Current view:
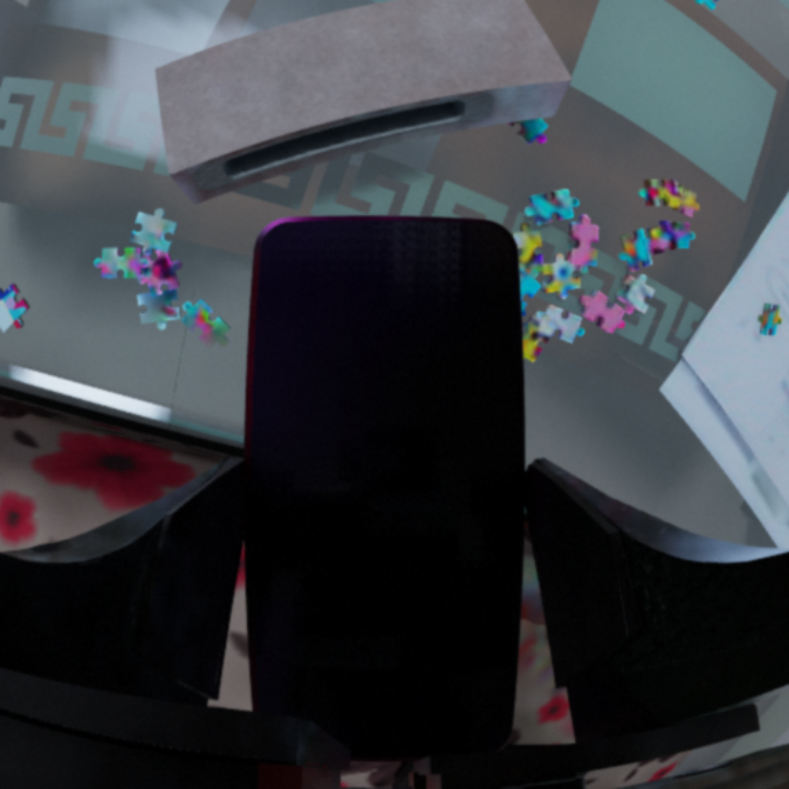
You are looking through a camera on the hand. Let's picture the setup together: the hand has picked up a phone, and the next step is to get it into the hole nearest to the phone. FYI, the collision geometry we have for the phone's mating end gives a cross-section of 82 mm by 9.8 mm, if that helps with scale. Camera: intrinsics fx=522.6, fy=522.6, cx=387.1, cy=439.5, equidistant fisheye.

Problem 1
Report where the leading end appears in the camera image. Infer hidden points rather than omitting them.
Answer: x=387, y=218

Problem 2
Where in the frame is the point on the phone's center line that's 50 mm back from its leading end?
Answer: x=385, y=373

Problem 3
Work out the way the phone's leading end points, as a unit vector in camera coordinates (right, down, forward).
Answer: [0.01, -1.00, 0.04]

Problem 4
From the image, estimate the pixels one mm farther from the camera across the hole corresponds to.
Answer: 1.6

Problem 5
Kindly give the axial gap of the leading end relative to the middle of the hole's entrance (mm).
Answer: 35.5 mm

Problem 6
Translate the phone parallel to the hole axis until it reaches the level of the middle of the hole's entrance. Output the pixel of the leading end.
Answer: x=357, y=131

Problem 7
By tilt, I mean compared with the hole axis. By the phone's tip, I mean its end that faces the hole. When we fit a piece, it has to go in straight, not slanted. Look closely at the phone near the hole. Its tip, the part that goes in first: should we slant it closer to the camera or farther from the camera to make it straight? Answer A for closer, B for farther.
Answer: A

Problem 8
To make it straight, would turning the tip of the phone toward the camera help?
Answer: Yes

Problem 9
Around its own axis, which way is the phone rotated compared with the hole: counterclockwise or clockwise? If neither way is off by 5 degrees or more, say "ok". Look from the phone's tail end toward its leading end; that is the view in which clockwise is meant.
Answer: ok

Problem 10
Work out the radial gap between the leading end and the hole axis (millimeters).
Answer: 4.2 mm
